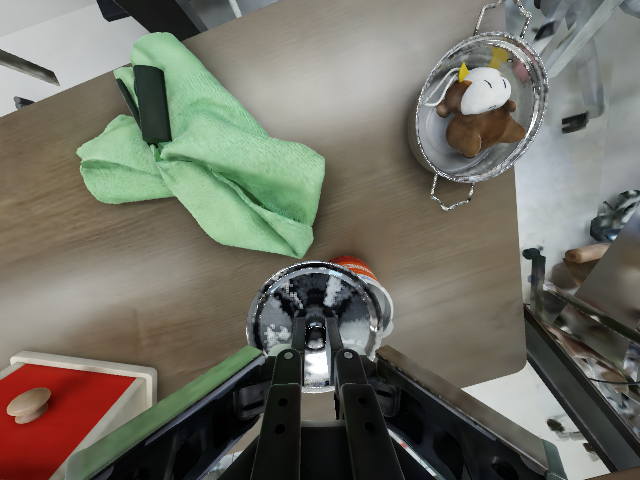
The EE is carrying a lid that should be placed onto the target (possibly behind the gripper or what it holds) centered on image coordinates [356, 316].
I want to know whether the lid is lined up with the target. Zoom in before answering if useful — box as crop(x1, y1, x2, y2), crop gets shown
crop(150, 160, 470, 480)
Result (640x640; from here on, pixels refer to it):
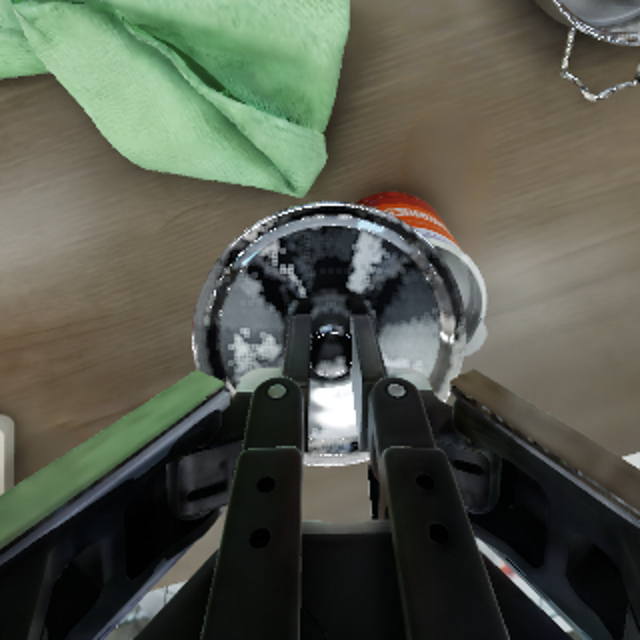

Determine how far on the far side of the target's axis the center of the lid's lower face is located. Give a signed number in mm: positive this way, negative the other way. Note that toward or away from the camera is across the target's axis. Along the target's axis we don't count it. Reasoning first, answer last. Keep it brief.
Leading end at (331, 334), target at (412, 313)
Gap along the axis ≈ 19.4 mm
Pushed straight on, it lands at (330, 301)
Its miss has a component of 25.2 px toward the camera
Scale that way ≈ 2.07 px/mm
Offset = 25.2 / 2.07 = 12.2 mm
Answer: -12.2

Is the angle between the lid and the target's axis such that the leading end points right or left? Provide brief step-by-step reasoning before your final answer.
Leading end at (331, 334)
10 mm back along its center line: (331, 349)
If it were straight, that would be at (331, 354)
The difference has a component of 1.1 px right
At about 2.94 px/mm, that's 1.1 / 2.94 = 0.4 mm
Its tail end leans asin(0.4 / 10) = 2° that way, so its leading end points left
Answer: left

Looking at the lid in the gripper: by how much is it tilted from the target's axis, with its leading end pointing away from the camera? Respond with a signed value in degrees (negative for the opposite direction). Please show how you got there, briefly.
If it were straight, the lid would be seen about 39° from end-on
It's seen about 27° from end-on
Its tail end leans 39 - 27 = 12° toward the camera, so its leading end points away from the camera
Answer: 12

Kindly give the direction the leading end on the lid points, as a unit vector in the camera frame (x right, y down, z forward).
[-0.04, -0.08, 1.00]
